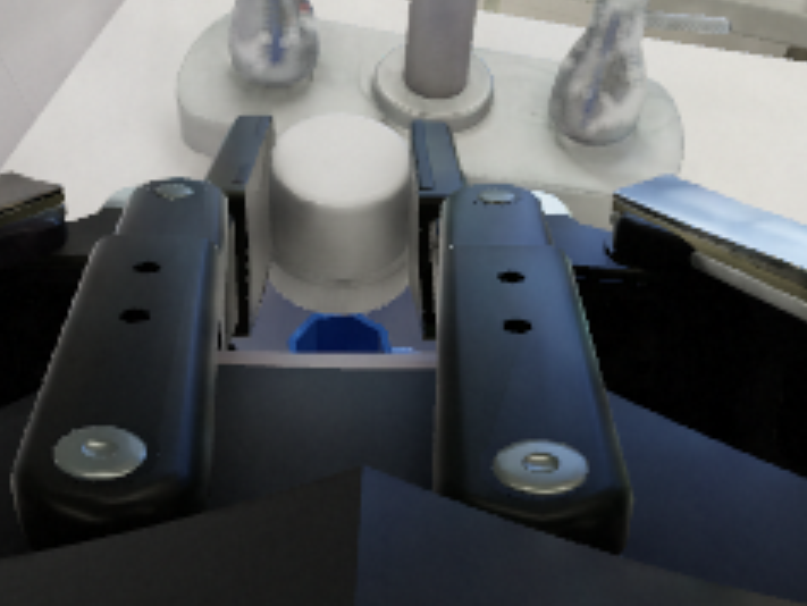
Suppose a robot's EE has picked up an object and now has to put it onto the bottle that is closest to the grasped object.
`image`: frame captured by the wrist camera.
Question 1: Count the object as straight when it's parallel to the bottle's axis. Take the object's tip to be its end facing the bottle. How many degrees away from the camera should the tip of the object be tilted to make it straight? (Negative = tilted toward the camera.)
3°
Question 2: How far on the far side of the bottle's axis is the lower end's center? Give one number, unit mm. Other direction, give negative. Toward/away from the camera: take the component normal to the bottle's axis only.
+1
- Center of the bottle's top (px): (340, 350)
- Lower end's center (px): (339, 256)
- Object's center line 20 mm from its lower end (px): (341, 170)
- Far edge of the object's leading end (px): (340, 202)
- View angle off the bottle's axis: 32°
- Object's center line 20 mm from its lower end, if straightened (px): (341, 175)
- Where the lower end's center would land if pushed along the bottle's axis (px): (338, 347)
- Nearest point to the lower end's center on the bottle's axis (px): (341, 259)
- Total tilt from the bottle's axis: 3°
